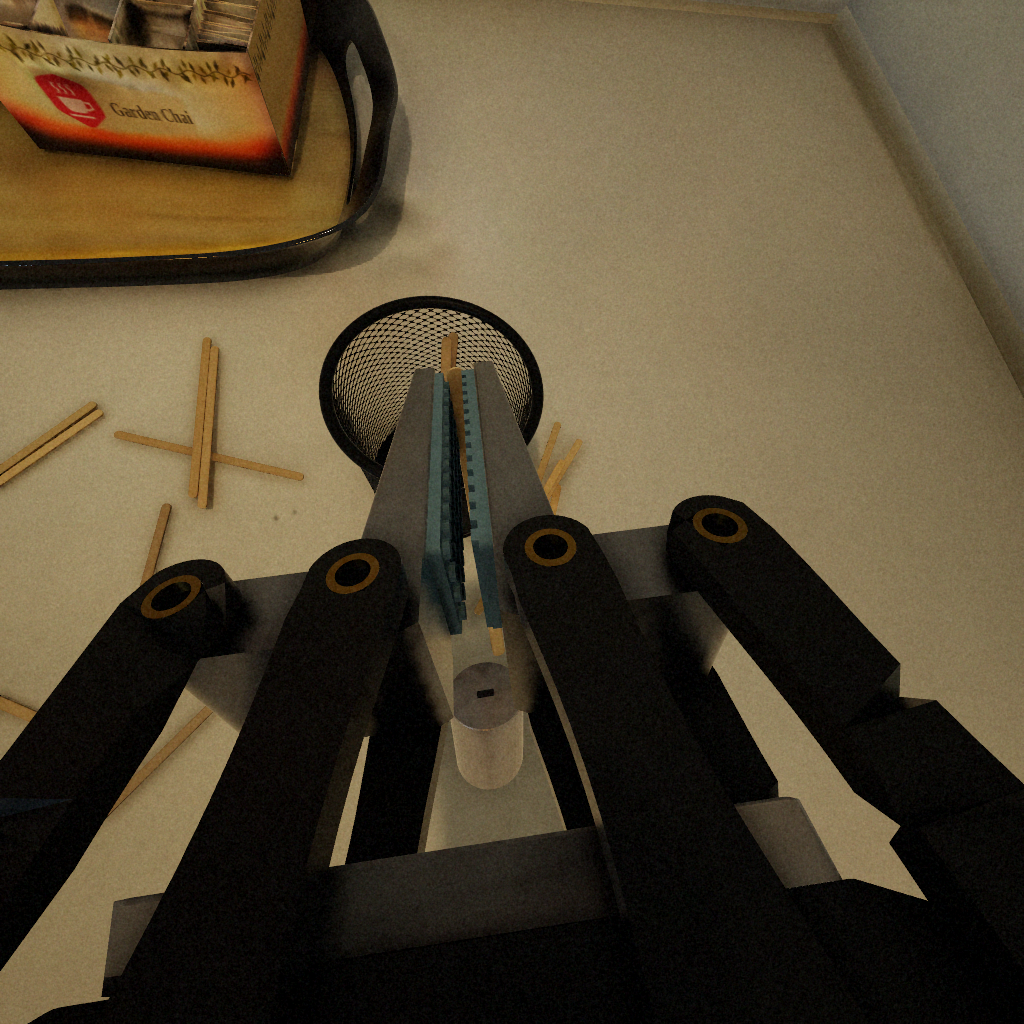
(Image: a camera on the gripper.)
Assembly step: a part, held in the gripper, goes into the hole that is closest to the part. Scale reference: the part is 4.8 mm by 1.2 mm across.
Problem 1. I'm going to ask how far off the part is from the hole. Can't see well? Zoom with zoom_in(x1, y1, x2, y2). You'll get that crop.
zoom_in(450, 610, 560, 720)
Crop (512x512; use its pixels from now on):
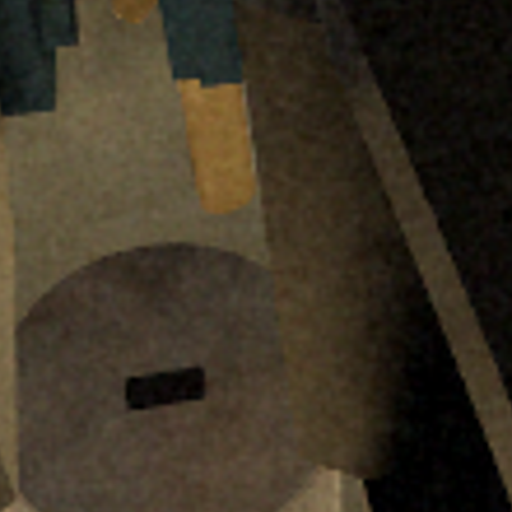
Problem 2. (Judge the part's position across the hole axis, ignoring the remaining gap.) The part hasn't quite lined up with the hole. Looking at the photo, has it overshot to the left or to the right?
It has overshot to the right.
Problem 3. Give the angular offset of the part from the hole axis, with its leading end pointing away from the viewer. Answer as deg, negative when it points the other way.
1
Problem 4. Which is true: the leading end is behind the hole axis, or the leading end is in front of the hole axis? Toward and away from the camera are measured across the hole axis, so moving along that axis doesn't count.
behind
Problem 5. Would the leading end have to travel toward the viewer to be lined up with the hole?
yes
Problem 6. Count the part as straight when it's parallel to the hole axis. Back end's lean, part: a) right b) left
b
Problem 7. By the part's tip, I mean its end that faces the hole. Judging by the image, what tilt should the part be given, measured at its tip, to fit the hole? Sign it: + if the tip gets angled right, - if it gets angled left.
-4°
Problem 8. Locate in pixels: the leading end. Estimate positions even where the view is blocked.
[228, 207]
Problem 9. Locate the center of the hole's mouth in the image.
[165, 388]
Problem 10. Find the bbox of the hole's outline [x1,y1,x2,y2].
[123, 365, 208, 411]
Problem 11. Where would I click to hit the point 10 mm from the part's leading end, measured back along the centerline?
[216, 128]
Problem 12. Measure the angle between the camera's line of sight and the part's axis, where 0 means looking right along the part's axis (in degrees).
38°
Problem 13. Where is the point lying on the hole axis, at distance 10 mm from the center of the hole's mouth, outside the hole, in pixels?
[160, 312]
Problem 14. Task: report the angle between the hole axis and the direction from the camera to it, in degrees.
34°
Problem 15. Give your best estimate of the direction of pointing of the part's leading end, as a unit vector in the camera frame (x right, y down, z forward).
[0.08, 0.82, 0.56]
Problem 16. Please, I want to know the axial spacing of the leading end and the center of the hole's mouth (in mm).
12.5 mm
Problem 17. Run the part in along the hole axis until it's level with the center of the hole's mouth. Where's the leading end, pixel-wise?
[232, 301]
